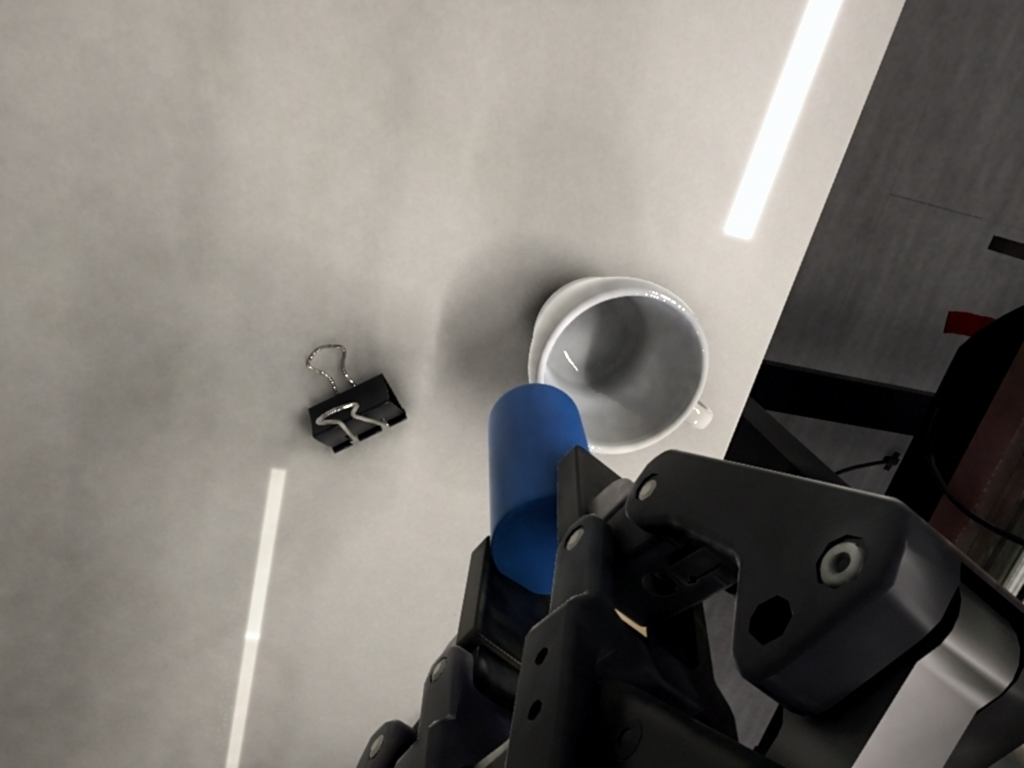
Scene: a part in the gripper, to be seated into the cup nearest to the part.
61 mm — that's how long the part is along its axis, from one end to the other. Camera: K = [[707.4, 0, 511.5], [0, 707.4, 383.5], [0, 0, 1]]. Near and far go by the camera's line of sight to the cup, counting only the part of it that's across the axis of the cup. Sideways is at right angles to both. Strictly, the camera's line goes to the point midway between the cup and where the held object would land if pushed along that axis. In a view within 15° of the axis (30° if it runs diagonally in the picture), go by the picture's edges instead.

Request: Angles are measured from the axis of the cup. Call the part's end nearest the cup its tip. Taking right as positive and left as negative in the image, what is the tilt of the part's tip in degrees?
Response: 7.0°
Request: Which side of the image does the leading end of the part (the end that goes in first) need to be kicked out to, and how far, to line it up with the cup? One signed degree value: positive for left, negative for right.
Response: 7.0°
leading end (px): (534, 424)
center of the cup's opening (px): (623, 375)
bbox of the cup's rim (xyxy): [543, 296, 701, 447]
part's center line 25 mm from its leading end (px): (540, 466)
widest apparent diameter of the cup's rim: 165 px
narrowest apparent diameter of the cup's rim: 143 px
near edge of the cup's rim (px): (586, 309)
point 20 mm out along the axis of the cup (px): (643, 400)
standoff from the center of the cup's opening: 18 mm
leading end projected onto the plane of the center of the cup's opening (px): (523, 400)
